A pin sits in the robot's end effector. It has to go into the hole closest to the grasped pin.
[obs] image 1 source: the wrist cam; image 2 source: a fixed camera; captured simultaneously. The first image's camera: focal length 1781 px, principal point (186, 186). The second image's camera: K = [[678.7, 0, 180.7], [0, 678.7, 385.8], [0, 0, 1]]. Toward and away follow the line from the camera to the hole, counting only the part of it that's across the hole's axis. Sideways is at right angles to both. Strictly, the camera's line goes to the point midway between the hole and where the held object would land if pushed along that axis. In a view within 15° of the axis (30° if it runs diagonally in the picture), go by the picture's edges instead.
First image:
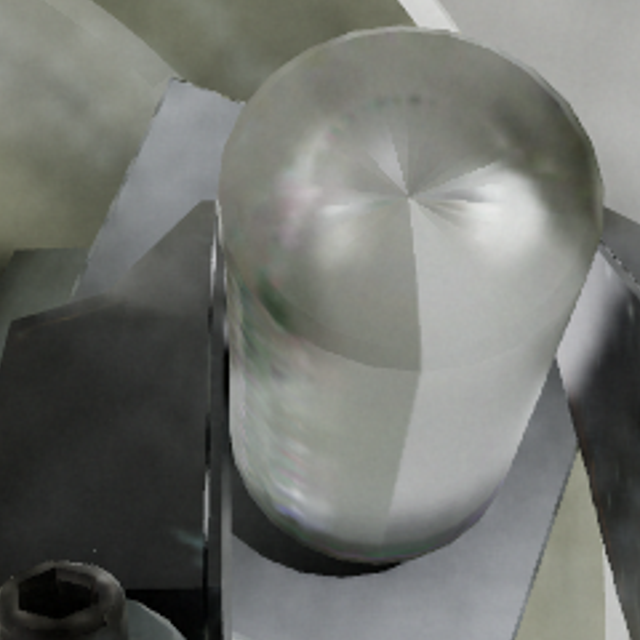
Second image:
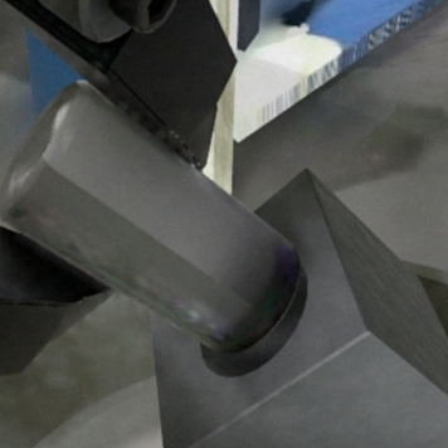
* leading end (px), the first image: (370, 428)
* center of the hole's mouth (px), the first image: (336, 425)
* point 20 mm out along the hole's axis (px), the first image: (354, 355)
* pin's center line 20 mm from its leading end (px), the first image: (384, 342)
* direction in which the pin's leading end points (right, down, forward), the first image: [0.04, 0.44, 0.89]
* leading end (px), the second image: (253, 298)
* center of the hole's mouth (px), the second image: (250, 314)
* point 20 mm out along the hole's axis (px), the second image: (175, 260)
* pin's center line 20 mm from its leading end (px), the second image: (171, 242)
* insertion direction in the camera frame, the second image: [0.70, 0.40, 0.59]
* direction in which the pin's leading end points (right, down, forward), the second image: [0.74, 0.41, 0.53]
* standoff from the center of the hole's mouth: 3 mm
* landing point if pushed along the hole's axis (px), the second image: (262, 305)
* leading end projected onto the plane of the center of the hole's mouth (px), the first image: (367, 436)

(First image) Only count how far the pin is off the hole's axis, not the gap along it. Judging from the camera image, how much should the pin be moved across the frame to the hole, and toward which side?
3 mm toward the left

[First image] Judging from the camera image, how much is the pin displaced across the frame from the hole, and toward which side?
3 mm toward the right

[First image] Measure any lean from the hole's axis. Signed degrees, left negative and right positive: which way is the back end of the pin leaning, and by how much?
-3°

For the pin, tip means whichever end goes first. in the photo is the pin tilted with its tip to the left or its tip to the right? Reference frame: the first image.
right

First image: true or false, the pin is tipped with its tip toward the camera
true

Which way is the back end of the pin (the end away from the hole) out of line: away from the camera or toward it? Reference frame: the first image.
Away from the camera
